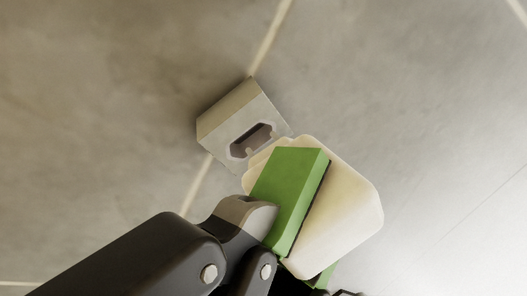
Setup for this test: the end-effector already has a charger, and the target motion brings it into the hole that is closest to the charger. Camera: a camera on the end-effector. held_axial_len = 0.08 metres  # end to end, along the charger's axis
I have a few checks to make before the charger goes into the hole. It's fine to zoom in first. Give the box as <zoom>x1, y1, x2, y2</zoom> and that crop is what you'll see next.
<zoom>160, 26, 430, 296</zoom>
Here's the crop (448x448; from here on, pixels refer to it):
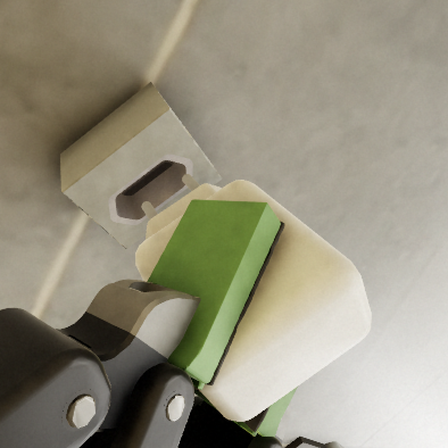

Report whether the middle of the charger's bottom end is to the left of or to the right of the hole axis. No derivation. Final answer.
Right

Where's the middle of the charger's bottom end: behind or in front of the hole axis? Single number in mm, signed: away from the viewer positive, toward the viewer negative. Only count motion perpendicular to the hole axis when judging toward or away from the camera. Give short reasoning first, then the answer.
Leading end at (166, 192), hole at (151, 191)
Gap along the axis ≈ 10.6 mm
Pushed straight in, it lands at (160, 178)
Its miss has a component of 7.8 px toward the viewer
Scale that way ≈ 2.13 px/mm
Offset = 7.8 / 2.13 = 3.7 mm
So: -3.7

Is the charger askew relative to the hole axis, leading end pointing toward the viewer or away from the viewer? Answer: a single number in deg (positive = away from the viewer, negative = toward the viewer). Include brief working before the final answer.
Leading end at (166, 192)
50 mm back along its center line: (229, 271)
If it were straight, that would be at (209, 284)
The difference has a component of 2.6 px toward the viewer
At about 2.53 px/mm, that's 2.6 / 2.53 = 1.0 mm
Its back end leans asin(1.0 / 50) = 1° that way, so its leading end points away from the viewer
So: 1

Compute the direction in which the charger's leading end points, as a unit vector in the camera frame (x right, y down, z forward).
[-0.35, -0.45, 0.82]

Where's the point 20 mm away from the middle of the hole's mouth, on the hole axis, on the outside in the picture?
(162, 219)

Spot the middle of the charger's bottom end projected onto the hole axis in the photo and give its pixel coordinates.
(156, 205)
